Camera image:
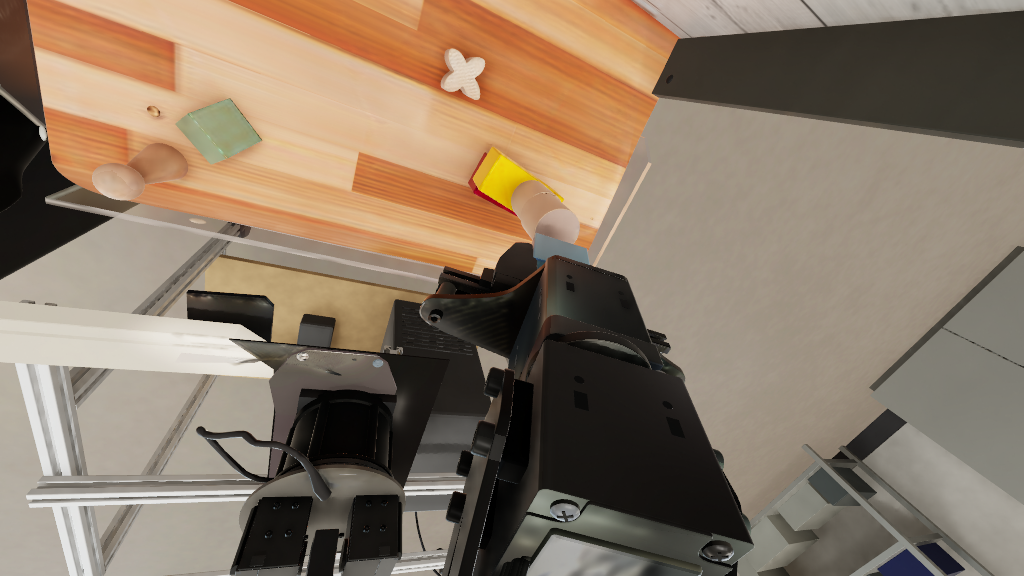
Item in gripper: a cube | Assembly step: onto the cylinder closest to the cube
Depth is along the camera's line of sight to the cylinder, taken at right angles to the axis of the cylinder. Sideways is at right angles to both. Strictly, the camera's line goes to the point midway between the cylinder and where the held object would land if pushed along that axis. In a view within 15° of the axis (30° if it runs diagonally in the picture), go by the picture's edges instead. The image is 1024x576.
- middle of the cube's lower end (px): [552, 263]
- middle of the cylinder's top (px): [557, 232]
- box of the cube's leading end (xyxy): [518, 231, 587, 292]
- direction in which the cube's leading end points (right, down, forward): [0.10, -0.53, 0.84]
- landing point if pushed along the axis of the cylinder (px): [539, 246]
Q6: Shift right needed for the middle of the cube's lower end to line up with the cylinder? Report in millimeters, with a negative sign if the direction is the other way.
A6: +13.7
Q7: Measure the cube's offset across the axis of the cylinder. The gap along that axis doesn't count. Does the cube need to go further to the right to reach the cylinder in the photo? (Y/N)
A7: Y
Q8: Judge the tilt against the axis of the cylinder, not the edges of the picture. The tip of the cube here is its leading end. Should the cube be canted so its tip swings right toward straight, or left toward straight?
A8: Left
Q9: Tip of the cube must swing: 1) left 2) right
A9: 1
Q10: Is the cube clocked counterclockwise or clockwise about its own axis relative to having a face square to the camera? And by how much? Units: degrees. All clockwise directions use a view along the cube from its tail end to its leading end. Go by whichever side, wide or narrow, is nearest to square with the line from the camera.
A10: clockwise, 18.5°
